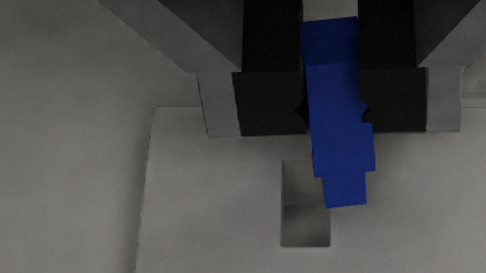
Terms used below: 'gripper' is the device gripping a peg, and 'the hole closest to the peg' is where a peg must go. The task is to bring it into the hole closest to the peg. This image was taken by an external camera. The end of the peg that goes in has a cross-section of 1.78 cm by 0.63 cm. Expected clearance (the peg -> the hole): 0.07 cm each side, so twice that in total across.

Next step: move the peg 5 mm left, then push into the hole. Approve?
No. Tilt the peg's tail end 2.6 deg right and 5.7 deg away from the camera, pivoting on its bottom. Twist it 6.4 deg clockwise, as seen from its tail end. Then make that move, and push it straight in.

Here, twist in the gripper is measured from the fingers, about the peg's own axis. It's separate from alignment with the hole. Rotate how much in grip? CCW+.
-6.7°

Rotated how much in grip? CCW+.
+6.7°

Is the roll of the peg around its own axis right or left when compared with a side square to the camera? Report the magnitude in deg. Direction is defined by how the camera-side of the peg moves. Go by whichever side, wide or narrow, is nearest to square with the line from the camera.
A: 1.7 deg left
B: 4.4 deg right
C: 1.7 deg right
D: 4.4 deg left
B

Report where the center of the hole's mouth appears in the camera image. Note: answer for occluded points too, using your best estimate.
[305, 201]

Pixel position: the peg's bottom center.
[339, 164]

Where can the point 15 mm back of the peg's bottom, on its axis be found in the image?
[334, 95]

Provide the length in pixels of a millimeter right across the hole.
6.3

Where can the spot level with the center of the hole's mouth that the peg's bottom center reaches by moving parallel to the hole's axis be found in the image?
[339, 199]
